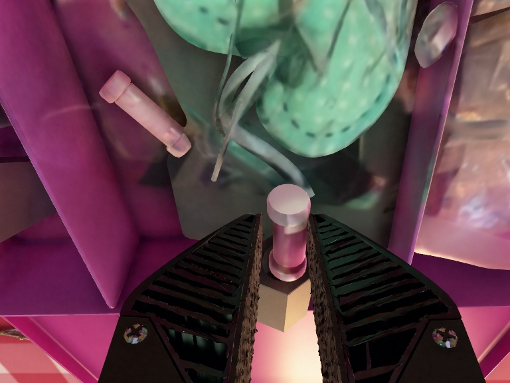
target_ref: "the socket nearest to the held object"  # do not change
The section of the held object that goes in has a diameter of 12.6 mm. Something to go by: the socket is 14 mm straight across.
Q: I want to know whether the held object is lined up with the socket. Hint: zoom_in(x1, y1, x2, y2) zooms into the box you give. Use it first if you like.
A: zoom_in(210, 150, 370, 310)
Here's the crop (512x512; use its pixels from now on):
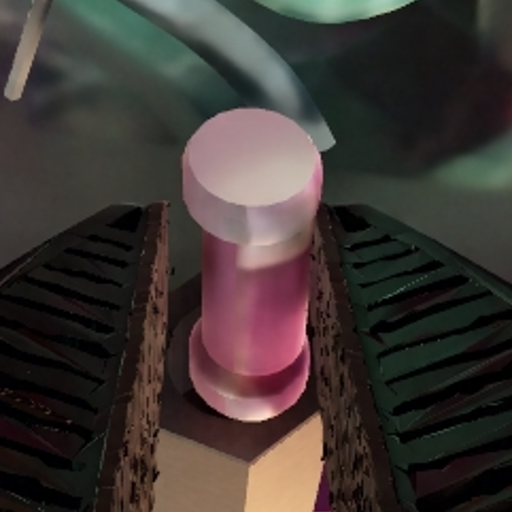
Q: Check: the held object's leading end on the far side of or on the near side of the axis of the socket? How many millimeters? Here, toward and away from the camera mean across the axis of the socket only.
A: Near side, 2.2 mm
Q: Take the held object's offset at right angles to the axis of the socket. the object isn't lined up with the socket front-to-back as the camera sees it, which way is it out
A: forward, toward the camera
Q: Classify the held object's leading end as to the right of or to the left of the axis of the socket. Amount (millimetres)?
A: Right, 1.9 mm
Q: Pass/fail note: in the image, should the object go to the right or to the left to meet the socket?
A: To the left
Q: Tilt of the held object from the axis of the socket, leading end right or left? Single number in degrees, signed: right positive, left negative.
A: 0
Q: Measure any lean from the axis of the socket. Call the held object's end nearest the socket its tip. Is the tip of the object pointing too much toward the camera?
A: Yes
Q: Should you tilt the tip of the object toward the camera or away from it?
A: away
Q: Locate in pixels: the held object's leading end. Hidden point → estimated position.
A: (248, 373)
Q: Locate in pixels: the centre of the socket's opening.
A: (231, 358)
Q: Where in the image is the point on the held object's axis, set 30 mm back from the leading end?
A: (266, 198)
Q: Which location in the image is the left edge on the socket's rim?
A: (166, 351)
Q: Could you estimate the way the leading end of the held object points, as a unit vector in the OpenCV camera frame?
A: [0.00, 0.65, 0.76]
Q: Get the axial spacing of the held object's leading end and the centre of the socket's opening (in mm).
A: 1.3 mm
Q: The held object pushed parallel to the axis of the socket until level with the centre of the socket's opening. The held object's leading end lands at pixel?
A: (247, 378)
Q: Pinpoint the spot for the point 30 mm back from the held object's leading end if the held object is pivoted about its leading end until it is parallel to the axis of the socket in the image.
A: (261, 229)
